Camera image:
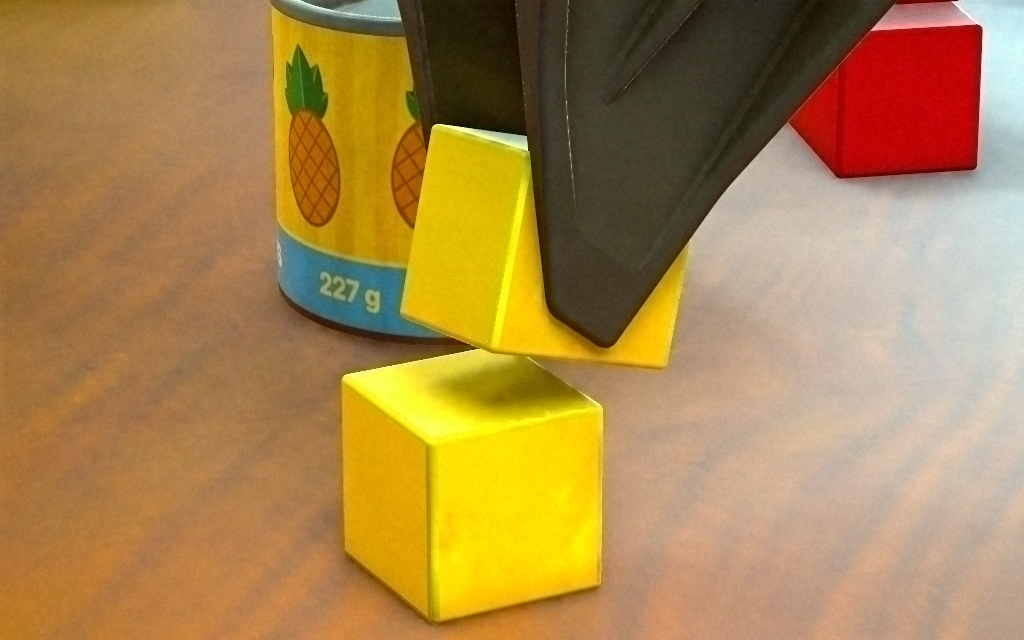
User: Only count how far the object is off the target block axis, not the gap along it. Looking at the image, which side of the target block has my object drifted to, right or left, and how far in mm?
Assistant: Right, 8.9 mm
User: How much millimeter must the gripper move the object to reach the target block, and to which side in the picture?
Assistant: 8.9 mm to the left
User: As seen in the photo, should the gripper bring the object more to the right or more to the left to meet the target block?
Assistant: It should bring it more to the left.
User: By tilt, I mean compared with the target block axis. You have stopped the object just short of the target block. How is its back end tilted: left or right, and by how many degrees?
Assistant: Right, 10.0°
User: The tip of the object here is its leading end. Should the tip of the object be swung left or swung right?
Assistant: It should be swung right.
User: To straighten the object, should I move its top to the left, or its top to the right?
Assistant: Top to the left
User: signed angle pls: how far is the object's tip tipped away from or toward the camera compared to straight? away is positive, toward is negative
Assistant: -14.2°
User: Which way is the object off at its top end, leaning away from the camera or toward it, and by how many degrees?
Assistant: Away from the camera, 14.2°
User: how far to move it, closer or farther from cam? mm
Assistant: closer, 0.9 mm
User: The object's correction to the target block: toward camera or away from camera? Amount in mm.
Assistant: Toward camera, 0.9 mm.
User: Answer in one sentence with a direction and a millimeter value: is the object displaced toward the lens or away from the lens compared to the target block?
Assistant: It is displaced 0.9 mm away from the lens.
